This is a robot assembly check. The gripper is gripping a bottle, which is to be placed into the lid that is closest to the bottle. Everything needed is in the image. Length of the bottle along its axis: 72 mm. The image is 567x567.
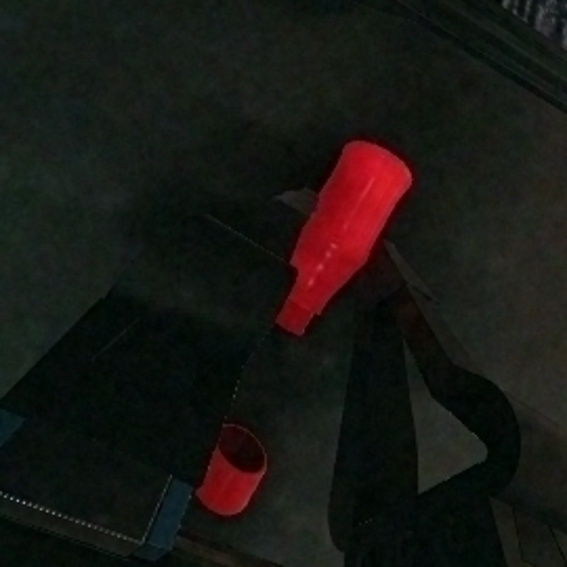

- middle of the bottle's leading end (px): x=284, y=322
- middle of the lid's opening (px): x=241, y=447
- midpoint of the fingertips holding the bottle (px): x=339, y=226
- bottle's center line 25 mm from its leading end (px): x=320, y=261
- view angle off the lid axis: 61 deg
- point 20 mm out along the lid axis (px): x=275, y=388
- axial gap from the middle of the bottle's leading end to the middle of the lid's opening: 38.1 mm
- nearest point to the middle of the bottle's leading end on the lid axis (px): x=305, y=339
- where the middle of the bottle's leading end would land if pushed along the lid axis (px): x=221, y=425
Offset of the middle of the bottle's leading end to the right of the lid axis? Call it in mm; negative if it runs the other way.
-9.3
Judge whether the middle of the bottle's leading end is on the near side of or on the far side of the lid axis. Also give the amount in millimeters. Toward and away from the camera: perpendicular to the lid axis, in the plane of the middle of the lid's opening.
2.9 mm to the far side
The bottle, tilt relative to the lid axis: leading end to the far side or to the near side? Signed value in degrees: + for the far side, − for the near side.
-1
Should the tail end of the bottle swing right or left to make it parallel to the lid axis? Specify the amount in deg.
1 deg right
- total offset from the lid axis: 9.8 mm
